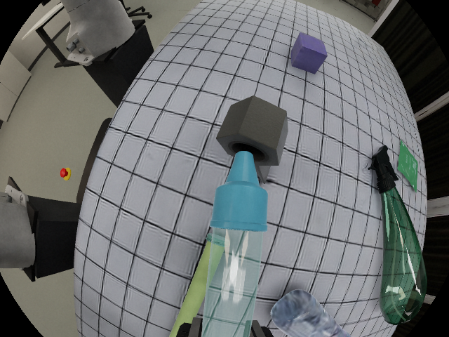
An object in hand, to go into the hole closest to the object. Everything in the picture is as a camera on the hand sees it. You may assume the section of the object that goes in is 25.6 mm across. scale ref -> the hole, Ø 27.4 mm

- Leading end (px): (244, 154)
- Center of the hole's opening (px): (248, 152)
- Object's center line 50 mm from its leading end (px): (237, 233)
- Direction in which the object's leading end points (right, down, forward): [0.11, -0.93, 0.36]
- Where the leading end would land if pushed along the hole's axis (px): (248, 142)
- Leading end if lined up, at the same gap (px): (244, 163)
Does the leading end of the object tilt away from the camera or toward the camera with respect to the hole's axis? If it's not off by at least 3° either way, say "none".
Away
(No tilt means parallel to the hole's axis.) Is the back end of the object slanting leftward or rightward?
It slants rightward.
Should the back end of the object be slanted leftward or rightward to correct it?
It should be slanted leftward.
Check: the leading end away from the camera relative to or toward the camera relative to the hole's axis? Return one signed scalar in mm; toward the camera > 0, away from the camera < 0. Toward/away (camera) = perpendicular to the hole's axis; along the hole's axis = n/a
17.5
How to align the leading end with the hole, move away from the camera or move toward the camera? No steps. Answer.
Away
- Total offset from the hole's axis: 17.6 mm
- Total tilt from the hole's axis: 16.2°
